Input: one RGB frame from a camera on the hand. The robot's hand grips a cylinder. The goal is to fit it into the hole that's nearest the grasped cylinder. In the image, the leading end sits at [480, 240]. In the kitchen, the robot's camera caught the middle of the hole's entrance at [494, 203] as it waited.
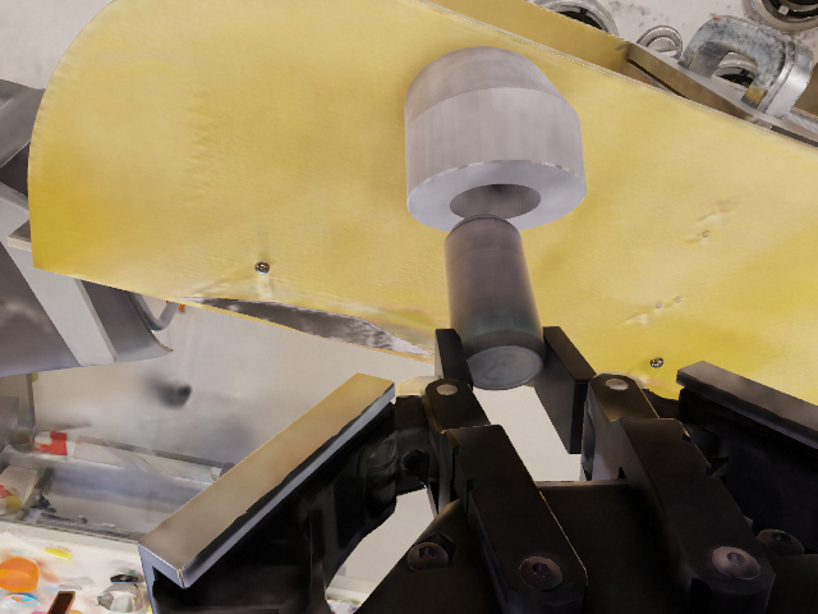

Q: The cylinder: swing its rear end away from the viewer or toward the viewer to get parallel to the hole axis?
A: Away
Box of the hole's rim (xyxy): [449, 183, 541, 220]
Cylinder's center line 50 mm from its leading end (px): [499, 357]
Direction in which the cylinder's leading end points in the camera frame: [-0.03, -0.76, 0.65]
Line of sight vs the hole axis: 67°
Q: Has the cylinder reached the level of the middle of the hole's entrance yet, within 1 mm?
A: No
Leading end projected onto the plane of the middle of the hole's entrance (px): [479, 205]
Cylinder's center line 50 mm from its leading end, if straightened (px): [488, 383]
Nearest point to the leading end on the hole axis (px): [496, 238]
